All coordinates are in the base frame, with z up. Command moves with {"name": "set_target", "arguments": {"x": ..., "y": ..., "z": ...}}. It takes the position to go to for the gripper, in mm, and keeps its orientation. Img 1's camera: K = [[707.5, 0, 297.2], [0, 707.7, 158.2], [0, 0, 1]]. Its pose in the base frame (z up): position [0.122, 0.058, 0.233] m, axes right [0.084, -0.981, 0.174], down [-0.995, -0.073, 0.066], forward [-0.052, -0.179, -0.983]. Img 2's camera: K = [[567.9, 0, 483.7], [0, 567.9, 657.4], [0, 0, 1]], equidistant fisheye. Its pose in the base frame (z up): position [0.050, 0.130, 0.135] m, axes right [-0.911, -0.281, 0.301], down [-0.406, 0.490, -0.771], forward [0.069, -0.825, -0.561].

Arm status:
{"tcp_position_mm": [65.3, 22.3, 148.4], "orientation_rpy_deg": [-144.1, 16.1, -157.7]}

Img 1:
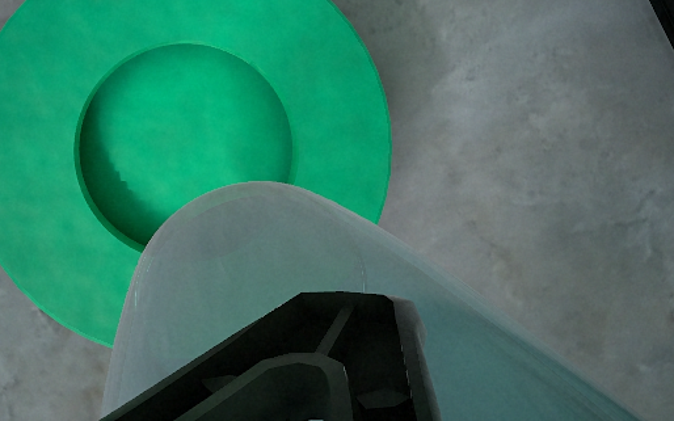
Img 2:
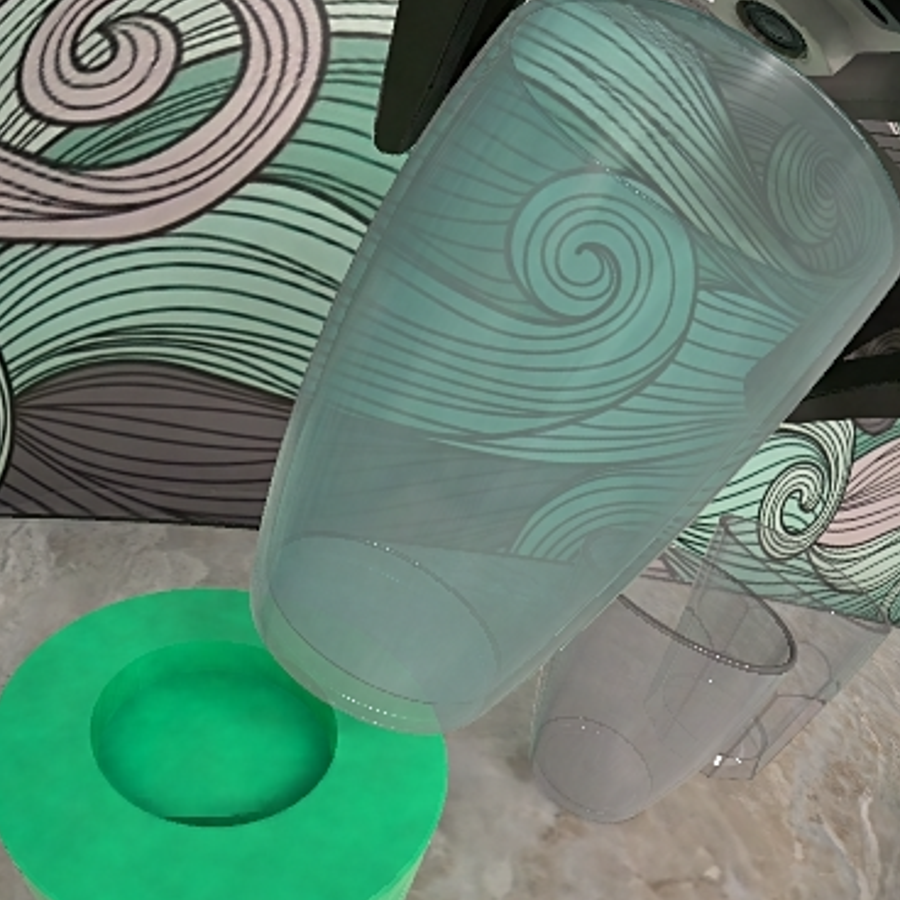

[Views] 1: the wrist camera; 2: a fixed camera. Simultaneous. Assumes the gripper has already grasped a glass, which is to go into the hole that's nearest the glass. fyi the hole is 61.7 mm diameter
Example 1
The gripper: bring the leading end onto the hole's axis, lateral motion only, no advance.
{"name": "set_target", "arguments": {"x": 95.5, "y": 38.4, "z": 148.4}}
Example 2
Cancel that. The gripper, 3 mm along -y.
{"name": "set_target", "arguments": {"x": 65.3, "y": 19.3, "z": 148.4}}
